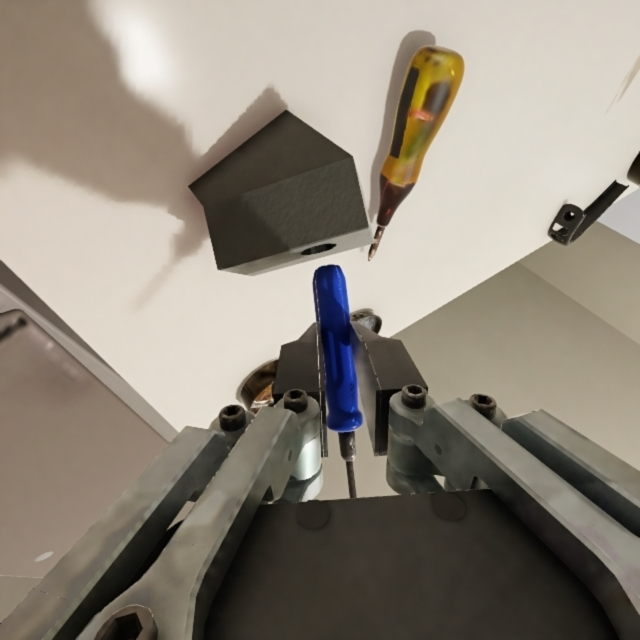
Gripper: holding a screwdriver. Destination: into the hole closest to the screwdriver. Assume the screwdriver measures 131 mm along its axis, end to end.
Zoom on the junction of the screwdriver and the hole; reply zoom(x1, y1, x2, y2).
zoom(230, 200, 410, 380)
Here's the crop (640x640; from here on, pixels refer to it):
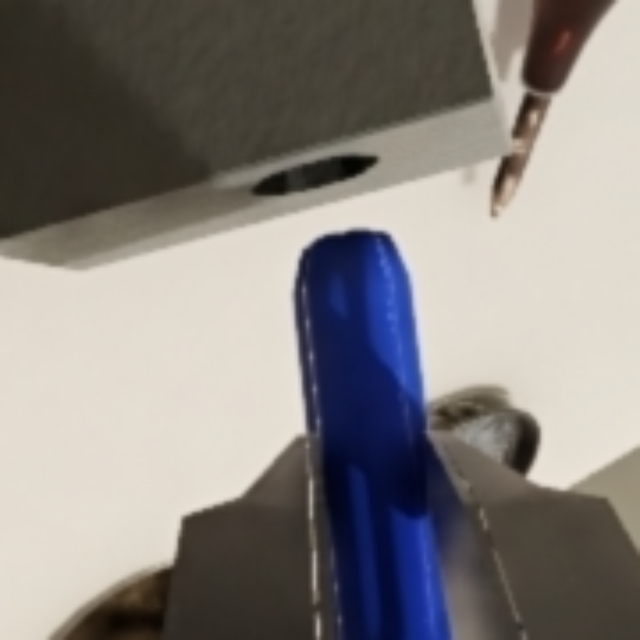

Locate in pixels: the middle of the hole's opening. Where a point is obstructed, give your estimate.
(314, 175)

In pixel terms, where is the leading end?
(346, 237)

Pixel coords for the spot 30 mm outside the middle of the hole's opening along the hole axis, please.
(369, 417)

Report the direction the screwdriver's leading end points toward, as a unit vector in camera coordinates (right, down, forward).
[-0.11, -0.99, 0.10]

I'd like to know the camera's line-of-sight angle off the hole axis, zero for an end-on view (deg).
78

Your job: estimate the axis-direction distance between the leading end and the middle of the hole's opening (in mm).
8

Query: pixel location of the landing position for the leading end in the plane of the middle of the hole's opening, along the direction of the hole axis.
(330, 167)

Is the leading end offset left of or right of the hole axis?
Right

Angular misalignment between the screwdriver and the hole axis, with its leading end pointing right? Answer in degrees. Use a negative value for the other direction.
6

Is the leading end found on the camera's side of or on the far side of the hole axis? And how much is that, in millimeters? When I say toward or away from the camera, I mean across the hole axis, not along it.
2 mm to the camera's side
